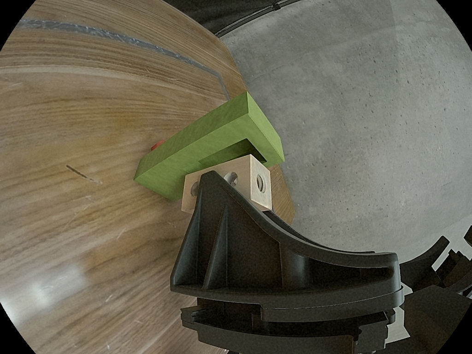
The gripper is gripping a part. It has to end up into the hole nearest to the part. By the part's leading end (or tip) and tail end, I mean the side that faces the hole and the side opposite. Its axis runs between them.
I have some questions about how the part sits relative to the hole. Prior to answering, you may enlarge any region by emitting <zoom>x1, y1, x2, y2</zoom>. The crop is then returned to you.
<zoom>110, 40, 300, 230</zoom>
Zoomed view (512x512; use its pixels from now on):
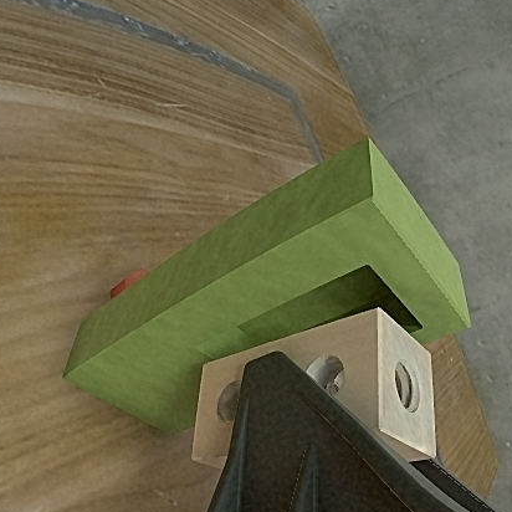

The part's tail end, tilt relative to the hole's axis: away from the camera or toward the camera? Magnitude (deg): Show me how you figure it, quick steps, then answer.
Leading end at [311, 358]
10 mm back along its center line: [310, 390]
If it were straight, that would be at [310, 388]
The difference has a component of 2.7 px away from the camera
At about 1.84 px/mm, that's 2.7 / 1.84 = 1.5 mm
Its tail end leans asin(1.5 / 10) = 9° that way, so its leading end points toward the camera
So: Away, 9°

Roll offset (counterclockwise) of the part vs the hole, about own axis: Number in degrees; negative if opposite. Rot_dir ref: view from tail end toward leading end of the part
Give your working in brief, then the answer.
Across its leading end, its midline runs from [236, 379] to [407, 331]
Matched to the hole, that would run from [236, 379] to [407, 330]
So it's rolled about 0°
So: 0

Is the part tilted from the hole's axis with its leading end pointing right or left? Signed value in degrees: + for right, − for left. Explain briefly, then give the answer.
Leading end at [311, 358]
10 mm back along its center line: [310, 390]
If it were straight, that would be at [310, 388]
The difference has a component of 0.3 px left
At about 3.63 px/mm, that's 0.3 / 3.63 = 0.1 mm
Its tail end leans asin(0.1 / 10) = 1° that way, so its leading end points right
So: 1
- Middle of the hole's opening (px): [304, 337]
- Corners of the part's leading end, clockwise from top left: [202, 363], [379, 305], [431, 352], [266, 394]
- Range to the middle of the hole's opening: 14.6 cm
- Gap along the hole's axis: 7.3 mm
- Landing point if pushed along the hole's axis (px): [312, 337]
